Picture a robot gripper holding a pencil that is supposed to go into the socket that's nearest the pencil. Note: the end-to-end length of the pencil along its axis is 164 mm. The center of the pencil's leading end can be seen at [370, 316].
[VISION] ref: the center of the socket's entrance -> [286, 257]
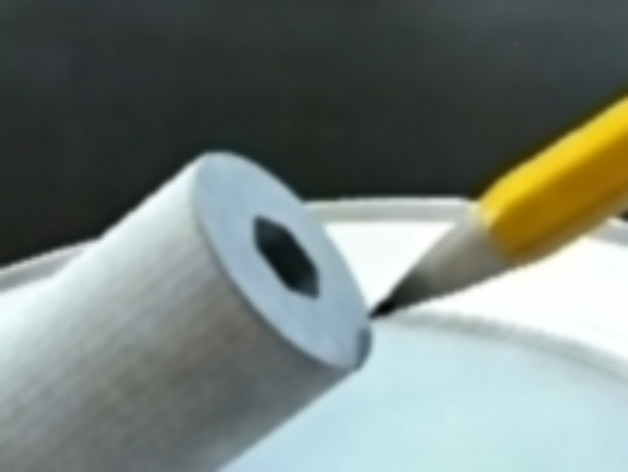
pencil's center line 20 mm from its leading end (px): [567, 192]
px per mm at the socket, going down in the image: 12.2
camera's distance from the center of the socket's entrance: 12.5 cm
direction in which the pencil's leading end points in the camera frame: [-0.81, 0.54, 0.23]
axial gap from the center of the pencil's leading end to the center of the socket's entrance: 0.7 mm
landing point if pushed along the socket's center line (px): [364, 321]
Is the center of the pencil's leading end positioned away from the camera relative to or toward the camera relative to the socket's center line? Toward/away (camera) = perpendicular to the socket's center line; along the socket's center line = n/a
away
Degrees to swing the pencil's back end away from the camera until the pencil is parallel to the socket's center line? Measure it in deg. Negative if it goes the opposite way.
-3
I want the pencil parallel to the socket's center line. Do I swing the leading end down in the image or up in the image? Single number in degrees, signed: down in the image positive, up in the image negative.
4
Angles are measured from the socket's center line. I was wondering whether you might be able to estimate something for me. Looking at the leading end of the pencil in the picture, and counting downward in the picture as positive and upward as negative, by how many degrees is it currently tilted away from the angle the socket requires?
-4°
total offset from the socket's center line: 9.5 mm
